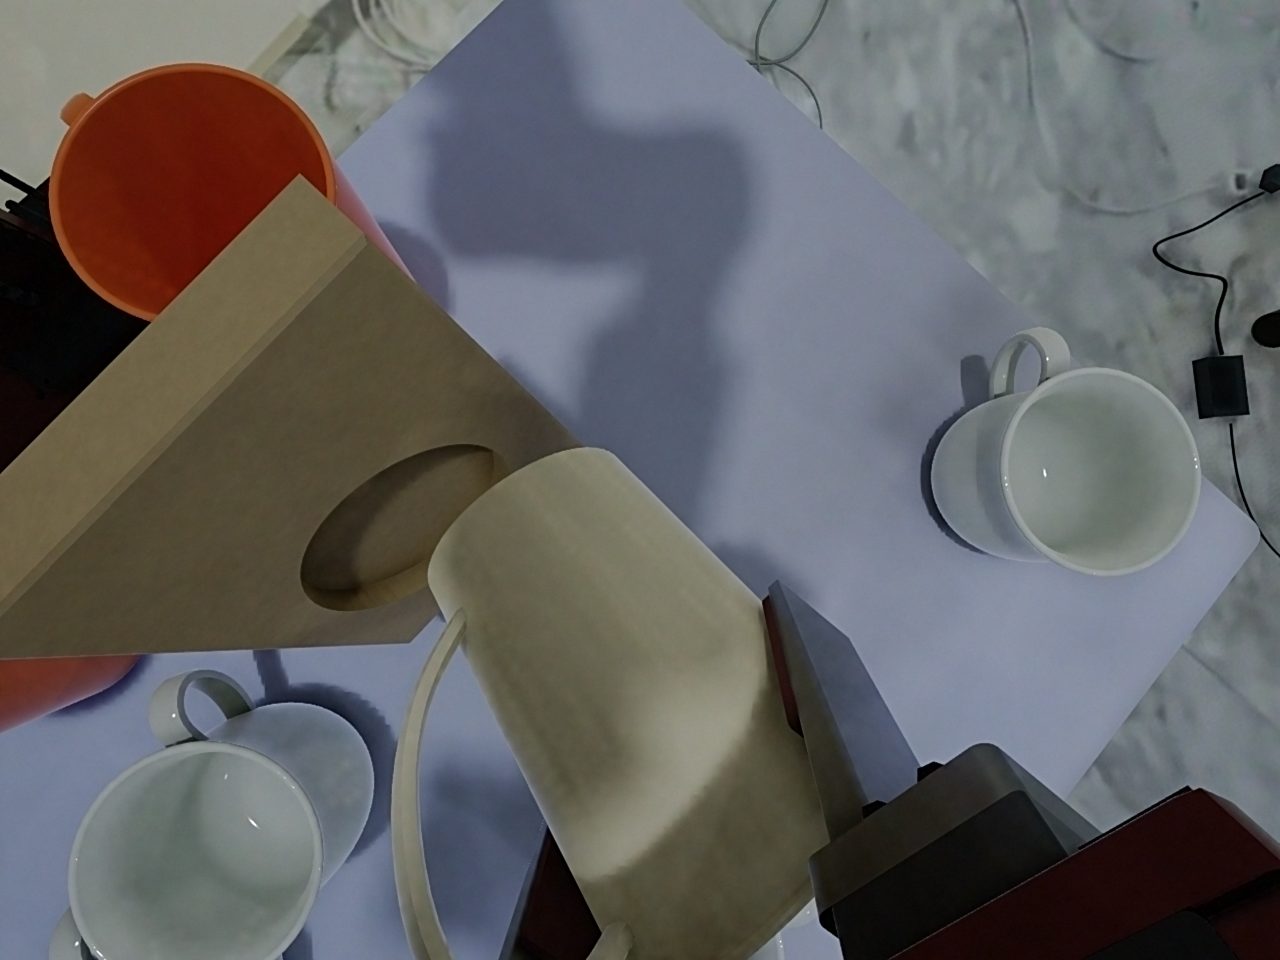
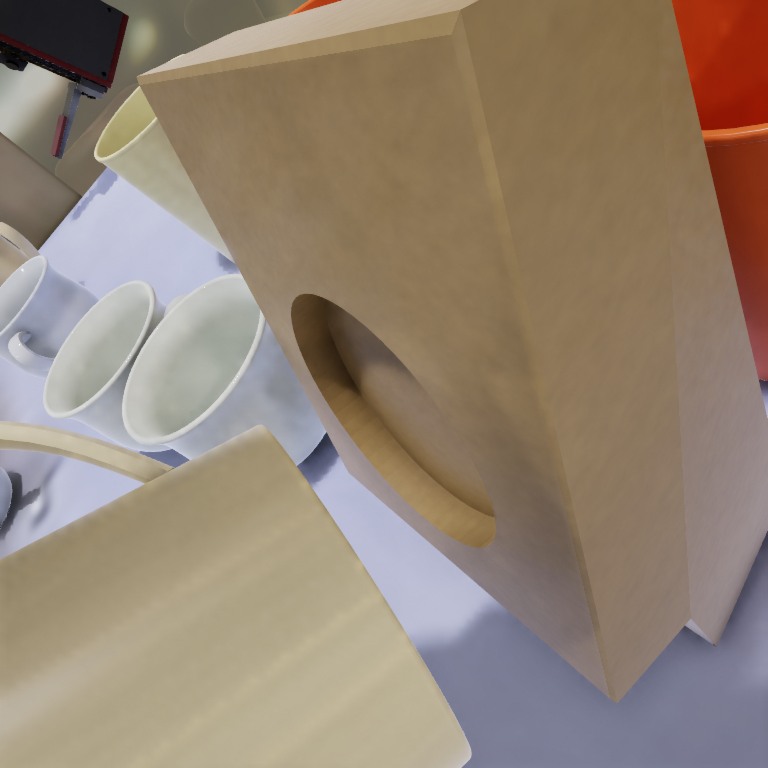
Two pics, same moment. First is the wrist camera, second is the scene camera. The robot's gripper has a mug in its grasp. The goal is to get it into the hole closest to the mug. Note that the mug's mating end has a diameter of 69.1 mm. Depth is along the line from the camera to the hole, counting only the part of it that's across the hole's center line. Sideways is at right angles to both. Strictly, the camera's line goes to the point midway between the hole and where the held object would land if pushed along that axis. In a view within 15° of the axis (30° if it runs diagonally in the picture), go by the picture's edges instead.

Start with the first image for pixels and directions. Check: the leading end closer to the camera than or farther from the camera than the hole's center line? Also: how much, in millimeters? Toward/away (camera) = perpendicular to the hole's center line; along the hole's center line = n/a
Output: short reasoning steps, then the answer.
The first image: leading end at [533, 527], hole at [419, 530]
The second image: leading end at [357, 578], hole at [383, 425]
Let g be the gap along the axis, d the offset away from the first image's camera, and s the offset to the right in the first image
s ≈ 26.8 mm
In the first image it looks 19.5 mm out along the axis: 0.85 g + 0.53 d - 0.04 s = 19.5
In the second image it looks 19.4 mm across the axis (down is positive): 0.56 d + 0.83 s = 19.4
Solving: g = 27.4 mm, d = -5.1 mm
=> 5.1 mm closer

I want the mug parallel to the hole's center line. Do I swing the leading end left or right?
Left

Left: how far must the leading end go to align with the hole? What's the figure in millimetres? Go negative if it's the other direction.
26.8
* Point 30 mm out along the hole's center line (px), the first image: [473, 596]
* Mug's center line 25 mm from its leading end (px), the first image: [578, 589]
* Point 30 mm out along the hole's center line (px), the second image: [278, 507]
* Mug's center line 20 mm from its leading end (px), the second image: [263, 645]
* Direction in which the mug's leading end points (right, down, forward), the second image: [0.82, -0.51, 0.26]
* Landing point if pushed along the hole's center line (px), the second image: [463, 486]
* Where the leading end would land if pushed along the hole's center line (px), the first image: [481, 471]

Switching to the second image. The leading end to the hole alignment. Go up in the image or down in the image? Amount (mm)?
20.9 mm up

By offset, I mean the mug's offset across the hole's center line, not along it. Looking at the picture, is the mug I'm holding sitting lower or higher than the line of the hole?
lower
